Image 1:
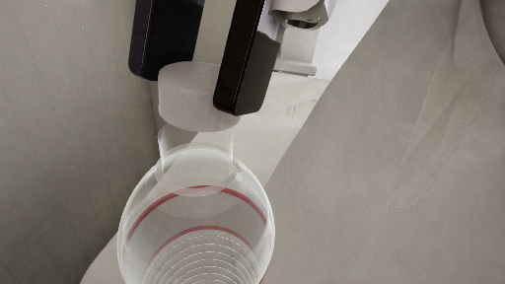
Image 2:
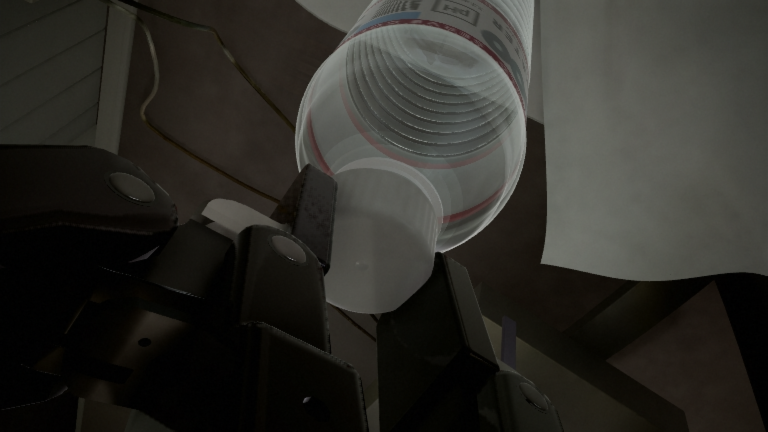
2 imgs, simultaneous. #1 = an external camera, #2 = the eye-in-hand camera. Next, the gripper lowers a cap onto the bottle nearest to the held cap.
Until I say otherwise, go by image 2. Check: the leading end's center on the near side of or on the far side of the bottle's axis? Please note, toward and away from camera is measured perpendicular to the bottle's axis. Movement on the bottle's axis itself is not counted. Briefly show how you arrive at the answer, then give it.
Image 2: leading end at (371, 225), bottle at (382, 213)
Image 1: leading end at (201, 110), bottle at (198, 163)
Let g be the gap along the axis, d the offset away from image 2's camera, and s the offset to the right in image 2
s ≈ -1.3 mm
In image 2 it looks 3.0 mm out along the axis: 0.59 g + 0.81 d + 0.01 s = 3.0
In image 1 it looks 18.2 mm out along the axis: 0.78 g - 0.58 d - 0.22 s = 18.2
Solving: g = 16.7 mm, d = -8.4 mm
Final answer: near side
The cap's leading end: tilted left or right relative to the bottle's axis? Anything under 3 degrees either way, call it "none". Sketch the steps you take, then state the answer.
Leading end at (371, 225)
10 mm back along its center line: (363, 256)
If it were straight, that would be at (359, 254)
The difference has a component of 4.7 px right
At about 5.18 px/mm, that's 4.7 / 5.18 = 0.9 mm
Its tail end leans asin(0.9 / 10) = 5° that way, so its leading end points left
Final answer: left
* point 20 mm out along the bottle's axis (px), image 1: (196, 112)
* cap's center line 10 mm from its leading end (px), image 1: (203, 83)
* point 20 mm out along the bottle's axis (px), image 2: (361, 266)
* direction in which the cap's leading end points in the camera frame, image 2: [0.12, -0.58, 0.80]
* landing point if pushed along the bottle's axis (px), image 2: (387, 183)
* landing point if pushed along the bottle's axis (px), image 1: (202, 150)
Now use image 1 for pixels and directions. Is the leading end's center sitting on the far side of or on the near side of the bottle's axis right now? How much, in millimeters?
far side, 8.3 mm
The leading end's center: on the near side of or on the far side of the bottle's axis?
far side
